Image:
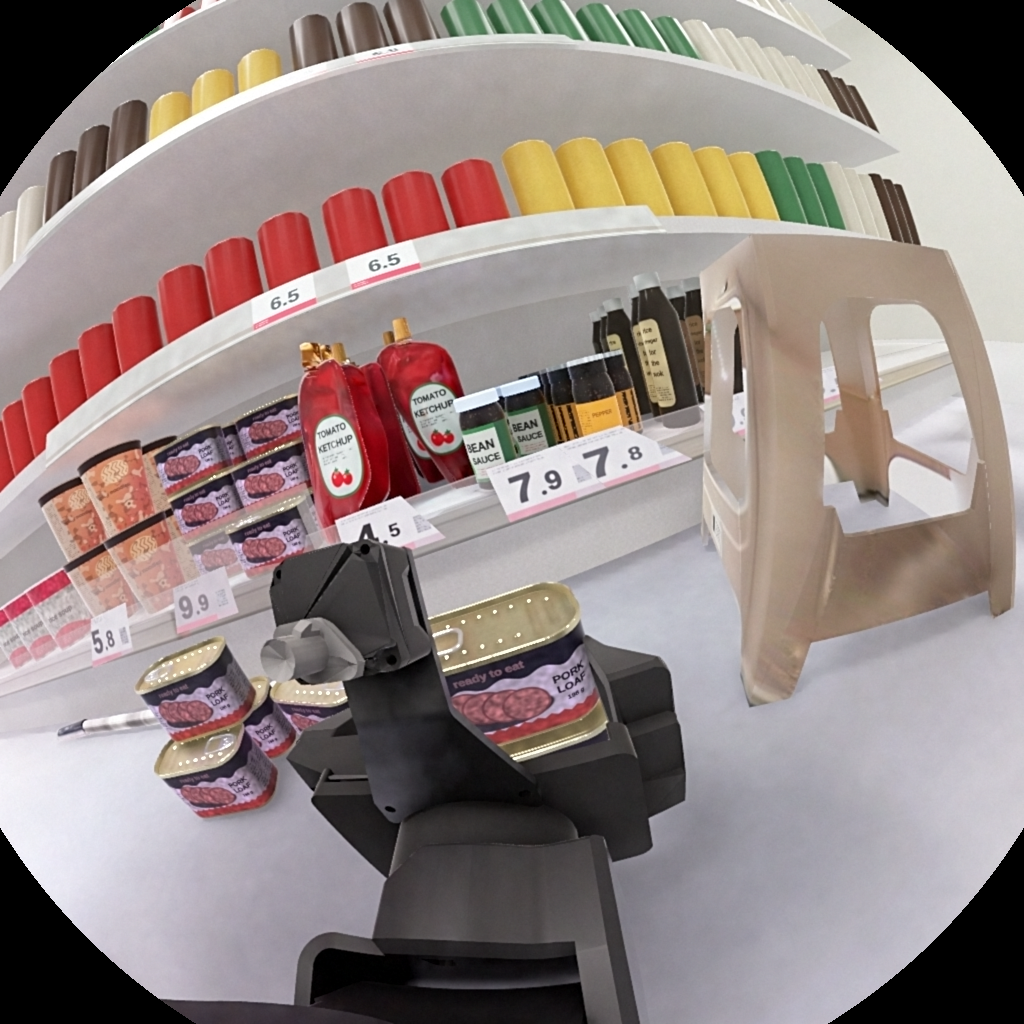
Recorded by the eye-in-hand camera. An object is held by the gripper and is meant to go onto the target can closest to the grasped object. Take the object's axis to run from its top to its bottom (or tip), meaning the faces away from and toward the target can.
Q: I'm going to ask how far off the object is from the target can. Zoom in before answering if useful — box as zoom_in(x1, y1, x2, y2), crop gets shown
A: zoom_in(340, 560, 640, 860)
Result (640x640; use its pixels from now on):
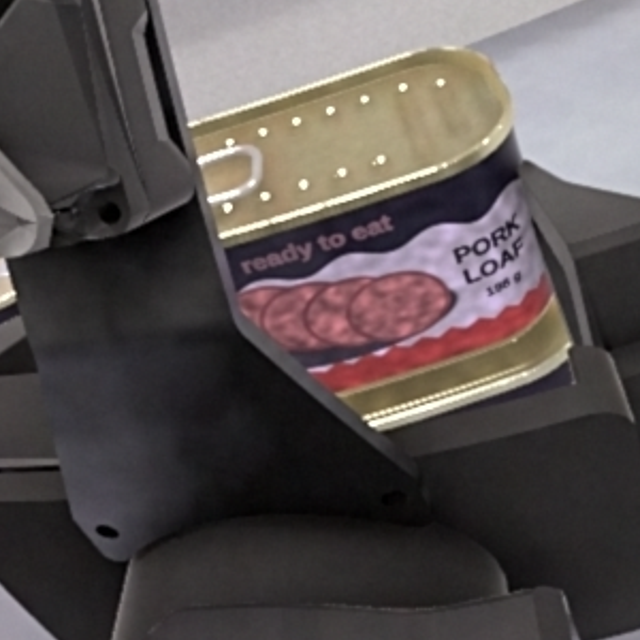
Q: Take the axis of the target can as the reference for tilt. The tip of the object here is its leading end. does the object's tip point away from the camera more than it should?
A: no
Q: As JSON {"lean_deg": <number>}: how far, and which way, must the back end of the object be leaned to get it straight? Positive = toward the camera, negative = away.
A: {"lean_deg": 2}
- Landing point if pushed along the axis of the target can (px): (375, 324)
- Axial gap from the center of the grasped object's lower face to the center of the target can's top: 1.9 mm
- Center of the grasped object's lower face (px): (373, 319)
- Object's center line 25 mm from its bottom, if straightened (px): (345, 253)
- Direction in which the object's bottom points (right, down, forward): [0.30, 0.92, 0.26]
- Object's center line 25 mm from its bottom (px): (343, 251)
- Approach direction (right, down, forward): [0.28, 0.91, 0.29]
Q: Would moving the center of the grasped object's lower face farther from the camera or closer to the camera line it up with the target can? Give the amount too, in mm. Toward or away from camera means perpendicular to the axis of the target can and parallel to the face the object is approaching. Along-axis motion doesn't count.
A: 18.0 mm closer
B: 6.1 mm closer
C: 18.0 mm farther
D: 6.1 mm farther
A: B
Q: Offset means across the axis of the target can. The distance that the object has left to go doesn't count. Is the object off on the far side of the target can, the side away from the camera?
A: Yes
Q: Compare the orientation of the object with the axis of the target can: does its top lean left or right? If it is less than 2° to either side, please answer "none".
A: none
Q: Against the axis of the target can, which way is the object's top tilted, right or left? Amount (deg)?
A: 1° left
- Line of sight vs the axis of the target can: 46°
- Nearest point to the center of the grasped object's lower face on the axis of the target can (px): (388, 330)
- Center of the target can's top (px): (390, 335)
